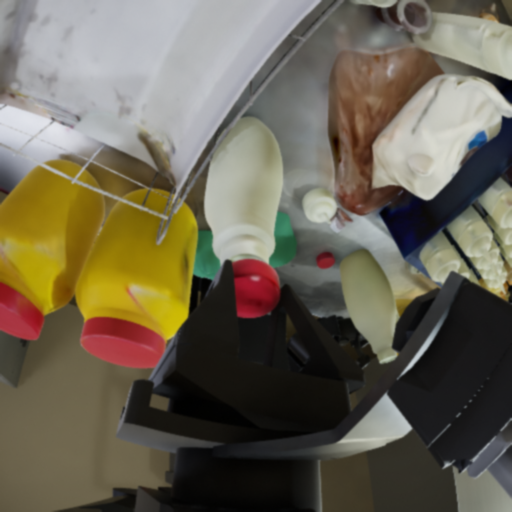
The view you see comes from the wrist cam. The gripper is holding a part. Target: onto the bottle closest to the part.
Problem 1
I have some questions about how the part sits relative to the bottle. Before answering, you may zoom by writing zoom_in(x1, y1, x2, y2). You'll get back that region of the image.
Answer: zoom_in(210, 210, 330, 330)
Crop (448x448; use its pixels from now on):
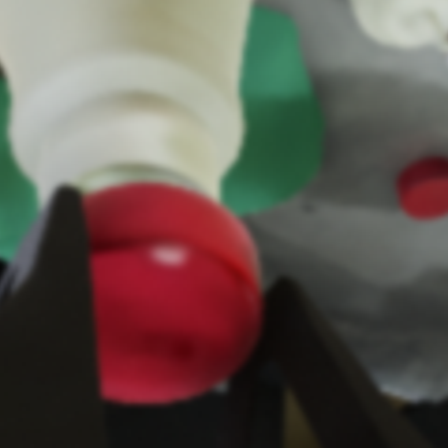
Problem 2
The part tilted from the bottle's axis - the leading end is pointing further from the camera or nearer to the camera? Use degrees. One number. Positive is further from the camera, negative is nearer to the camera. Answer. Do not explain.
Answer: 12
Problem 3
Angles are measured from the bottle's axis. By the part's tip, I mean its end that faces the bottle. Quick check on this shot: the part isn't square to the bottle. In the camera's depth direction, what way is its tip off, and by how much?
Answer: Away from the camera, 12°
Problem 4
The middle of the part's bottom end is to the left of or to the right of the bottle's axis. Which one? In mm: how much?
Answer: Right, 2.2 mm
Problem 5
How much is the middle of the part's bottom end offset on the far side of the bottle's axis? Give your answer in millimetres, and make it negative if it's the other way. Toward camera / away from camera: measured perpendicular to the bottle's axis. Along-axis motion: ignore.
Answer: -4.2
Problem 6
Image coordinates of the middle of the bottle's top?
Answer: (130, 226)
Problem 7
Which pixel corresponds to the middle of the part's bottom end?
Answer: (145, 272)
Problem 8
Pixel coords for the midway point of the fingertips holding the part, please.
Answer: (165, 257)
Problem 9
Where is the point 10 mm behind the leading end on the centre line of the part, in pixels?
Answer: (145, 313)
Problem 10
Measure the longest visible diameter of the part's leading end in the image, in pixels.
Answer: 225 px
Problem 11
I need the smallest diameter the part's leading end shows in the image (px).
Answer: 169 px
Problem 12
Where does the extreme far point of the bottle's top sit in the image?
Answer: (133, 279)
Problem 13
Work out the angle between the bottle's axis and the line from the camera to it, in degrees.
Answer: 51°
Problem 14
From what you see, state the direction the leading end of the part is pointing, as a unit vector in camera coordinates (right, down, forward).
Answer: [-0.03, -0.58, 0.81]
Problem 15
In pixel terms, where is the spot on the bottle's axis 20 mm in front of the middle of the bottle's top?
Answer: (134, 317)
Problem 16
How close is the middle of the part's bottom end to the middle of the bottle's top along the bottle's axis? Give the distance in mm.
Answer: 13.7 mm
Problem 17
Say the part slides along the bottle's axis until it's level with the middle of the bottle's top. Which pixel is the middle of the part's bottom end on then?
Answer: (141, 210)
